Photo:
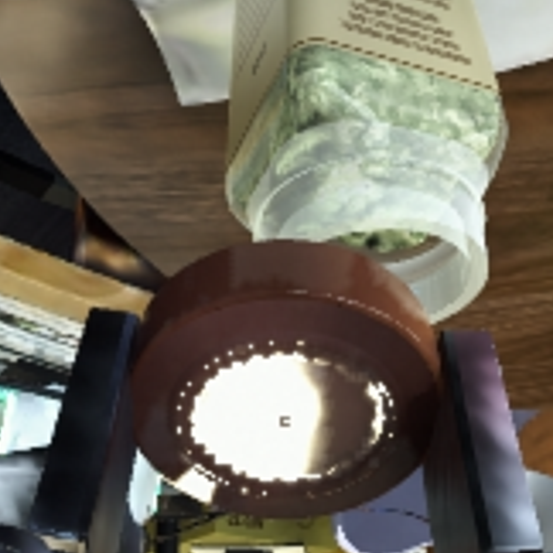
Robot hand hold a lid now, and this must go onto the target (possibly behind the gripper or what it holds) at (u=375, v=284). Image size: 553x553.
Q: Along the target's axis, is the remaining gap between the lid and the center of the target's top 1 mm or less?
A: No

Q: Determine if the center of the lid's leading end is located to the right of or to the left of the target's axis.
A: Left

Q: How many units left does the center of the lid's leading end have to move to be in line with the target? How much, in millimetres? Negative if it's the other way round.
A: -15
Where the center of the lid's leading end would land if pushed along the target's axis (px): (283, 277)

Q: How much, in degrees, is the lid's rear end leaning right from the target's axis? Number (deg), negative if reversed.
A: 1
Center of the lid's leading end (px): (285, 365)
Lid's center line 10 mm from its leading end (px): (286, 410)
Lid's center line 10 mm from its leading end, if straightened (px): (286, 427)

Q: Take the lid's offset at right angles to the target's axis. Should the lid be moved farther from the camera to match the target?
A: Yes

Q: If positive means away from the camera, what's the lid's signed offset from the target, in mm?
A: -4 mm

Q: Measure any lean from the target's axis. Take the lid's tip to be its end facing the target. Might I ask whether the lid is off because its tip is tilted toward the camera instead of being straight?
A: No

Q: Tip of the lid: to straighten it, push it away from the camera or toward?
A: Toward
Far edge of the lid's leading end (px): (297, 466)
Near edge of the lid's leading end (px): (270, 238)
